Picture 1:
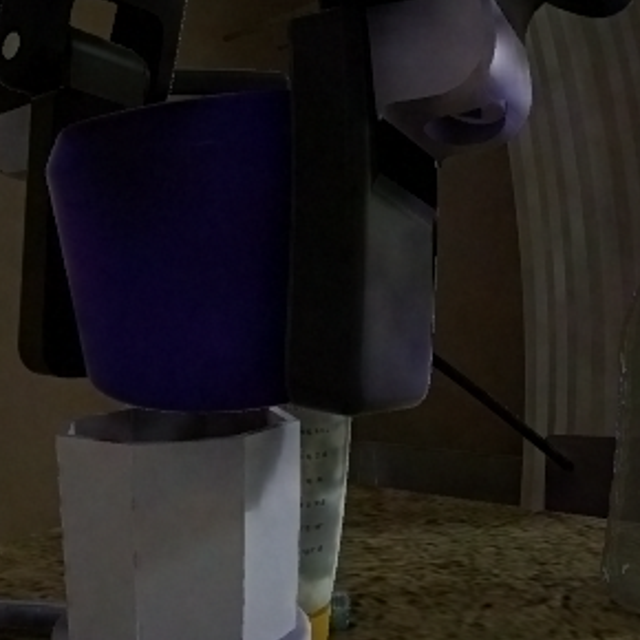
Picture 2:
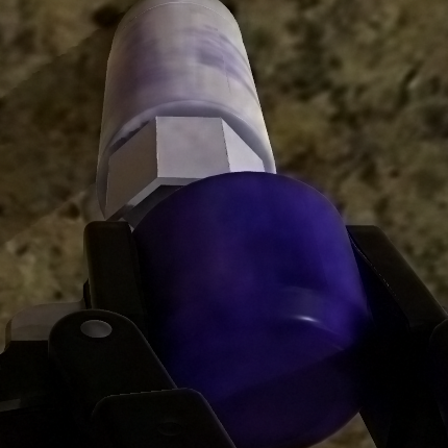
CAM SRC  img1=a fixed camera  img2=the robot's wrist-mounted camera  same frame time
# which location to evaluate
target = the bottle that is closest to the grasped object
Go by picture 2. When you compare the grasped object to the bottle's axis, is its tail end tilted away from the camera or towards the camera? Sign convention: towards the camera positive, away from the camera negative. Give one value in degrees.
-14

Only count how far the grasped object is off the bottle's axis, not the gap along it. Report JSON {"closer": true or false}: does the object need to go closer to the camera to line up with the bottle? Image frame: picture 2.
{"closer": false}

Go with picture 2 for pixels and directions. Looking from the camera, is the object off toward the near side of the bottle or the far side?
Near side

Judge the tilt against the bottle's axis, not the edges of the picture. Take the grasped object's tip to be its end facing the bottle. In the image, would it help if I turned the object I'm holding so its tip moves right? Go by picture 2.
Yes

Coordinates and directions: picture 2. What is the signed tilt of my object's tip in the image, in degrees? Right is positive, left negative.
-3°
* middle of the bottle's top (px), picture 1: (174, 420)
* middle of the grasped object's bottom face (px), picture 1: (234, 364)
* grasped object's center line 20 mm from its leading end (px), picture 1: (212, 201)
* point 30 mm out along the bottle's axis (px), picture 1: (157, 181)
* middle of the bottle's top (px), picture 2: (188, 255)
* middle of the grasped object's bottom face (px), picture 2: (232, 254)
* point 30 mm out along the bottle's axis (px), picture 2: (196, 354)
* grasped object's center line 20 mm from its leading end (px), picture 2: (250, 343)
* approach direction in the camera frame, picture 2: [0.10, -0.53, 0.84]
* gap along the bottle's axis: 6.7 mm
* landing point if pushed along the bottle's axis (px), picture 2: (229, 234)
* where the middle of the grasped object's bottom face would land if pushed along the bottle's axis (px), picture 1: (237, 418)

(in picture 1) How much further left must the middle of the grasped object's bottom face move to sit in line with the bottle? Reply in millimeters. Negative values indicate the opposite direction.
7.8
